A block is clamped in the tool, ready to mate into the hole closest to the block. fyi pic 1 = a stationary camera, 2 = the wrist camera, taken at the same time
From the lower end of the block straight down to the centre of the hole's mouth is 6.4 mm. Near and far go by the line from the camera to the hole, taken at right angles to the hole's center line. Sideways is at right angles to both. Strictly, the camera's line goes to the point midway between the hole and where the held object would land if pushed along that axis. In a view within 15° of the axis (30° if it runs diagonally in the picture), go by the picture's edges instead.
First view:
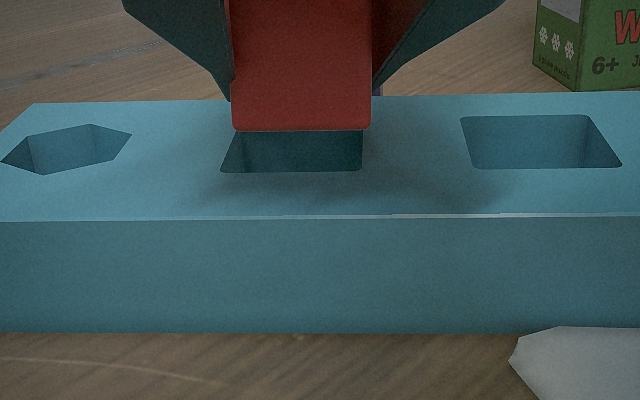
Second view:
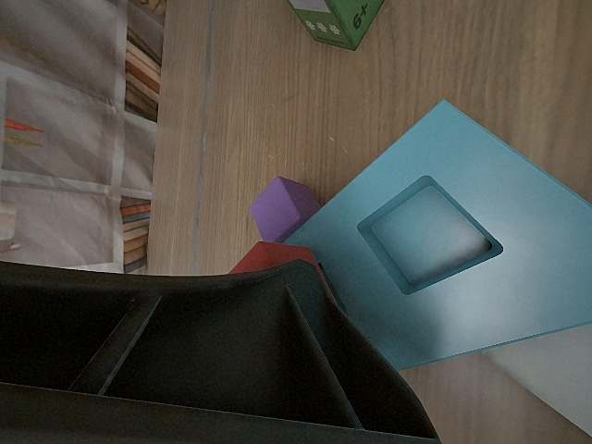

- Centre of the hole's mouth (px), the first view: (296, 143)
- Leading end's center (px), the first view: (304, 117)
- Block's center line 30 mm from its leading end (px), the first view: (301, 21)
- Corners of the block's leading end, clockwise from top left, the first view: (248, 105), (366, 103), (370, 131), (232, 133)
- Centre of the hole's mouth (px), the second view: (309, 299)
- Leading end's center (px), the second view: (301, 290)
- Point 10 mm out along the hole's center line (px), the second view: (300, 303)
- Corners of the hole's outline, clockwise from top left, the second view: (277, 283), (316, 254), (352, 320), (303, 342)
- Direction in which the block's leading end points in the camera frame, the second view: [0.68, 0.17, 0.72]
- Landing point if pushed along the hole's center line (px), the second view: (307, 288)
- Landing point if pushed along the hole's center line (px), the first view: (305, 135)
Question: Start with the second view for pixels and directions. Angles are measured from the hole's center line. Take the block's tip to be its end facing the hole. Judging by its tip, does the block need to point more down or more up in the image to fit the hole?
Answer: up
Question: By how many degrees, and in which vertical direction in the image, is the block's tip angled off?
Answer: 8° down
